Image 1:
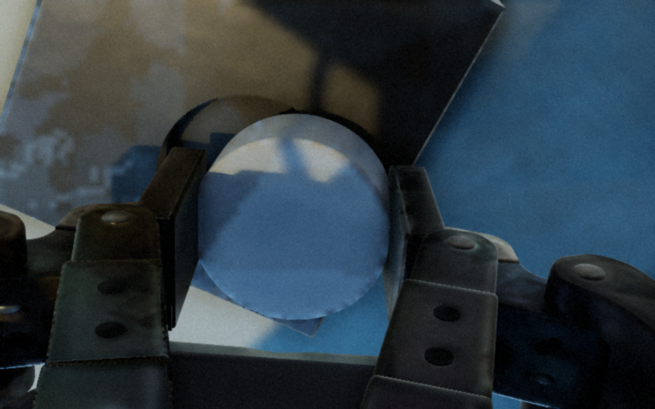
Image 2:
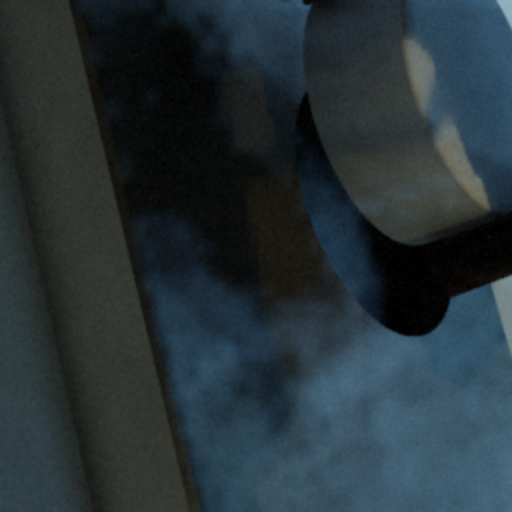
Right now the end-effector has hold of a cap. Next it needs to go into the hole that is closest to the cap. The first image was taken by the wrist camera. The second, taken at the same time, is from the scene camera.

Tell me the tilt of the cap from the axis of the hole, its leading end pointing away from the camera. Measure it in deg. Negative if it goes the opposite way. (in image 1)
1
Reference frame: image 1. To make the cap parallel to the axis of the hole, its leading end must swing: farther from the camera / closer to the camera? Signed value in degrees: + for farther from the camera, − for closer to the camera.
-1
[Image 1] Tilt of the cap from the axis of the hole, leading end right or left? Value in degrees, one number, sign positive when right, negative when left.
4
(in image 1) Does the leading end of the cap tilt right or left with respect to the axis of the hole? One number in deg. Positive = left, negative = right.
-4
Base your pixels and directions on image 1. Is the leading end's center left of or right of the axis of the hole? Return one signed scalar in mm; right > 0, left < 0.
11.9
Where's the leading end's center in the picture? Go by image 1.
(299, 202)
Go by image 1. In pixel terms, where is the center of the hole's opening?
(248, 183)
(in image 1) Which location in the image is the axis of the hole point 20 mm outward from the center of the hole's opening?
(234, 224)
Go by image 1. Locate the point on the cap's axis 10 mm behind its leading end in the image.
(293, 222)
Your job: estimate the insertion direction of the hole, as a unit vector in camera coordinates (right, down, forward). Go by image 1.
[0.04, -0.43, 0.90]
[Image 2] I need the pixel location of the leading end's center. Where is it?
(384, 113)
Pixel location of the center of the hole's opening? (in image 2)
(379, 204)
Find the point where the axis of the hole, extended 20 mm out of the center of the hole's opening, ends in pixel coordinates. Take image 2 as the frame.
(496, 157)
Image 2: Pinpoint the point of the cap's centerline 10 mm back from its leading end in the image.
(443, 92)
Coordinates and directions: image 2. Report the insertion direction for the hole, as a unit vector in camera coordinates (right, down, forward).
[-0.83, 0.31, 0.47]
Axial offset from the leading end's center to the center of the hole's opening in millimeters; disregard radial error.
6.8 mm
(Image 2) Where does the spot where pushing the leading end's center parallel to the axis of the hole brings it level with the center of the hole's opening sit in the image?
(346, 130)
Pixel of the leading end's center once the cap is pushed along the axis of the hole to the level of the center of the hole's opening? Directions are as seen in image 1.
(301, 189)
